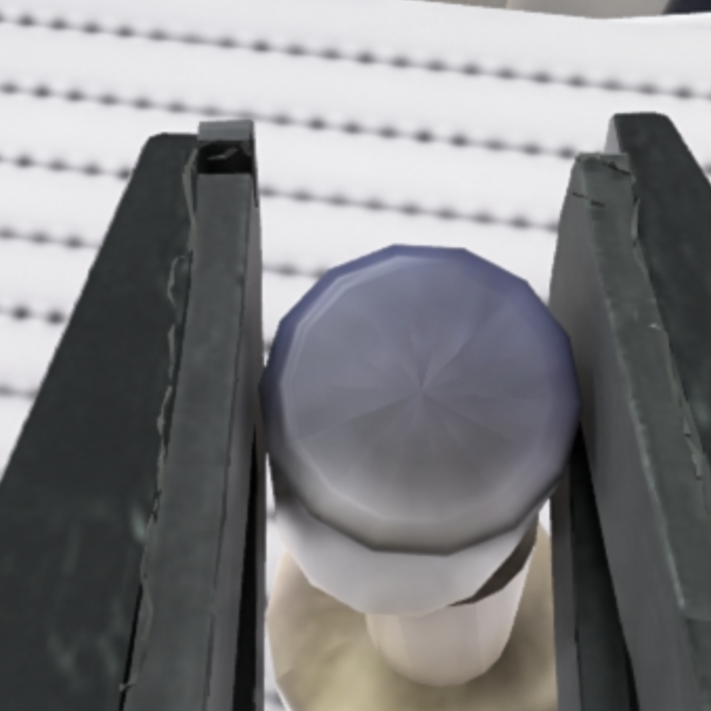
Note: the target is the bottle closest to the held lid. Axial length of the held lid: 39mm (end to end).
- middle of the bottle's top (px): (445, 512)
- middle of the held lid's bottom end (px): (397, 492)
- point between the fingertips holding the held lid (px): (406, 207)
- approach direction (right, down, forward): [0.10, 0.41, 0.91]
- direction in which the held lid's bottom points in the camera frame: [0.07, 0.28, 0.96]

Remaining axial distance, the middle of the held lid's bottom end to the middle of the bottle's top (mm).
Hard to tell when looking along the axis: probably 0 to 6 mm. A side view would settle it.
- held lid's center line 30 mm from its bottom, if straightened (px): (389, 337)
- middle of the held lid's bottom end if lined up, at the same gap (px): (445, 504)
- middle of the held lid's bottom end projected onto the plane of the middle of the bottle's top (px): (397, 500)

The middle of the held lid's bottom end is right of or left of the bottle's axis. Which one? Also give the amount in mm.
left, 3.0 mm

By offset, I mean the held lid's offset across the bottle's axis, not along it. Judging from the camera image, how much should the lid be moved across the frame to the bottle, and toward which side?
3.0 mm toward the right

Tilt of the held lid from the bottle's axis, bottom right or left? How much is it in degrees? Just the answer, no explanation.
left, 2°

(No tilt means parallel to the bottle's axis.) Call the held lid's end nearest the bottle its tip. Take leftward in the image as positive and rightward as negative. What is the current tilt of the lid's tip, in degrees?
2°

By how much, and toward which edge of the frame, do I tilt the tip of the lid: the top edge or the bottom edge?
8° toward the bottom edge

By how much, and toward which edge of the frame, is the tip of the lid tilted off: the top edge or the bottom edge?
8° toward the top edge

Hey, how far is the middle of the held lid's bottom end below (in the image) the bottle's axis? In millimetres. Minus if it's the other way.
-0.8

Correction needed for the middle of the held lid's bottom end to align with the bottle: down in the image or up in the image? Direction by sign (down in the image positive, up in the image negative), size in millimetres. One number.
0.8
